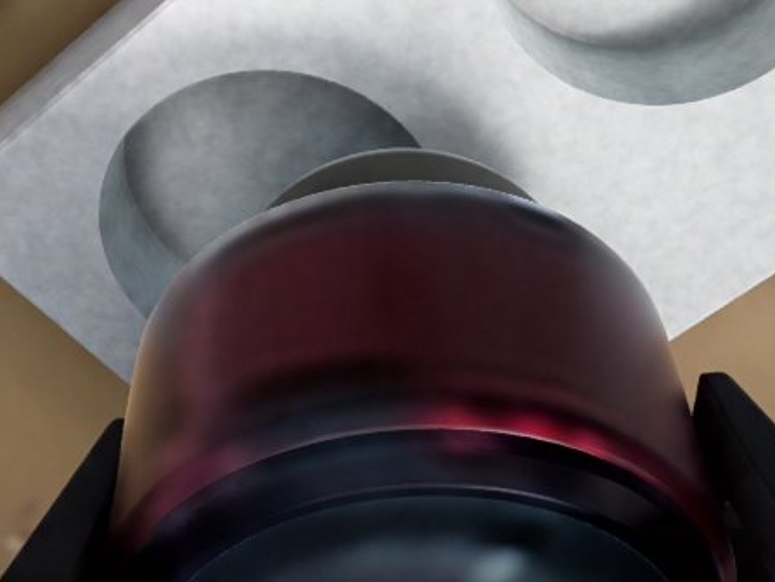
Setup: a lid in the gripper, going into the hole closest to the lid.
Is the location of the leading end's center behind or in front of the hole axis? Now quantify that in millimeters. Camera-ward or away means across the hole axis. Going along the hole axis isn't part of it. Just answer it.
In front, 1.8 mm
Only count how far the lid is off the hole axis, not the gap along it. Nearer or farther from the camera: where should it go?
farther
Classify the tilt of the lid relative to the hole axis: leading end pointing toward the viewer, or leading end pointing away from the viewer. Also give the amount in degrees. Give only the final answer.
Toward, 7°
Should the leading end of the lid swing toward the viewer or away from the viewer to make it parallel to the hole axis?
Away
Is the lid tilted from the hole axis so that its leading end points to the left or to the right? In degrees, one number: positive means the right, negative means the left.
-1
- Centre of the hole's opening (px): (274, 230)
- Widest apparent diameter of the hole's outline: 350 px
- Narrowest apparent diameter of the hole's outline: 298 px
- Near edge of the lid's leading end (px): (411, 141)
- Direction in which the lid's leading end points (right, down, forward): [-0.03, -0.57, 0.82]
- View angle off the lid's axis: 40°
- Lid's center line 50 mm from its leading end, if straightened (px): (415, 515)
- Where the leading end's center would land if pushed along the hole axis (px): (399, 224)
